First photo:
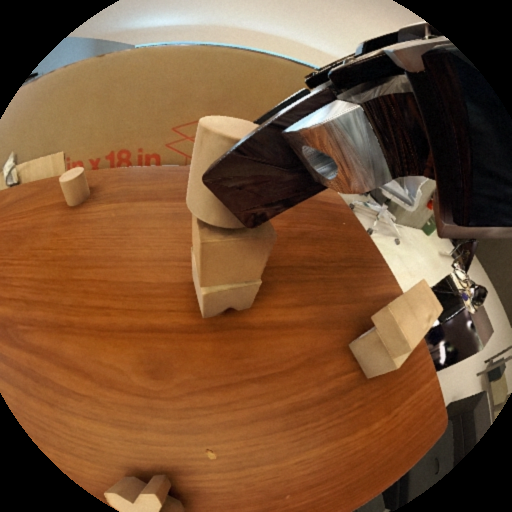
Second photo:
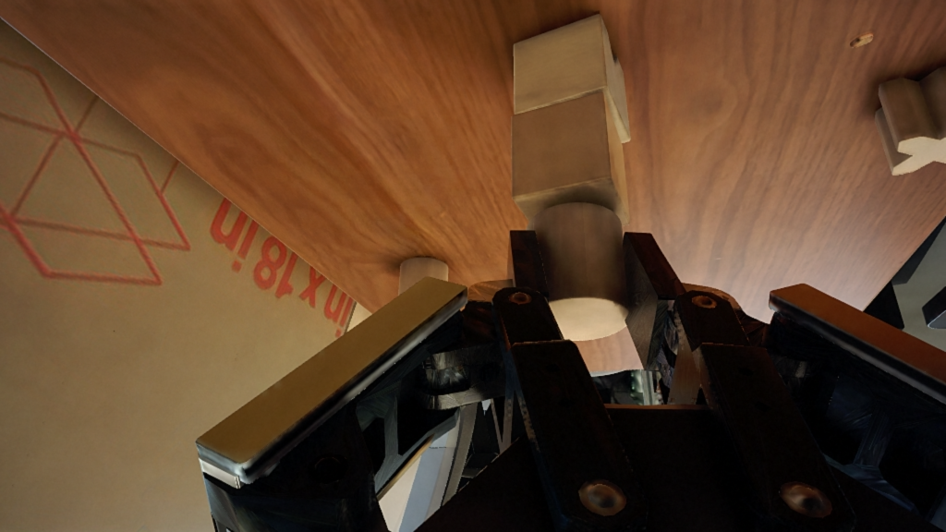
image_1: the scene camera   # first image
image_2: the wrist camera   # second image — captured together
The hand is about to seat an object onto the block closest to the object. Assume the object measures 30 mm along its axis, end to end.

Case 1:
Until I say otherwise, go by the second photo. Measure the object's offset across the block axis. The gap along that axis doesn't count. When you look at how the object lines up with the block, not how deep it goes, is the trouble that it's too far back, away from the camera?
Yes
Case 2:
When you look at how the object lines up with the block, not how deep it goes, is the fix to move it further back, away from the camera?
No
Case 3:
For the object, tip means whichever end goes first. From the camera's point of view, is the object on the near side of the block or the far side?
The far side.
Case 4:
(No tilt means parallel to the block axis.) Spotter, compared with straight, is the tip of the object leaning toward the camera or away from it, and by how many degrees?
Away from the camera, 6°
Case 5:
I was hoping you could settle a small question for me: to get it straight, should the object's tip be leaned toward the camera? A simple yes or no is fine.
Yes
